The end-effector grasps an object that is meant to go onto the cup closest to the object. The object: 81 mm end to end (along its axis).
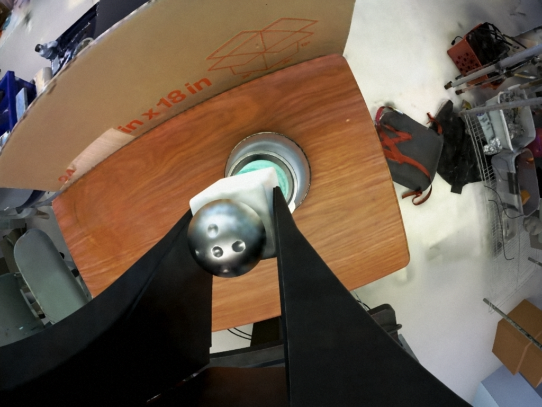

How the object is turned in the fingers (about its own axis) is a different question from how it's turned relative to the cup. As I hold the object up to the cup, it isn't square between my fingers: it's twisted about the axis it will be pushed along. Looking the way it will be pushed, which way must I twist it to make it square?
Clockwise

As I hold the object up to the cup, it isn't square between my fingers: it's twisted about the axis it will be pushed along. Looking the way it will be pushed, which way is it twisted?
Counterclockwise

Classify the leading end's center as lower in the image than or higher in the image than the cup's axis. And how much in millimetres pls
0.1 mm lower
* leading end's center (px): (253, 200)
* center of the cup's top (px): (253, 199)
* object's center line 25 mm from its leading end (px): (246, 209)
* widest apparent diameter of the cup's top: 60 px
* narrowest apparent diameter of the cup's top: 58 px
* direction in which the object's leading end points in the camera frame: [0.05, -0.19, 0.98]
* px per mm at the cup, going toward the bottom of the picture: 1.6
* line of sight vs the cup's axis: 11°

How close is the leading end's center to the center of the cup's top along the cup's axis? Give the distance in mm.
Unclear from nearly end-on: roughly 0 to 16 mm. A look from the side would help.
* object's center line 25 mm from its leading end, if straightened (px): (247, 209)
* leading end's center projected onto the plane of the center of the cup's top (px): (253, 199)
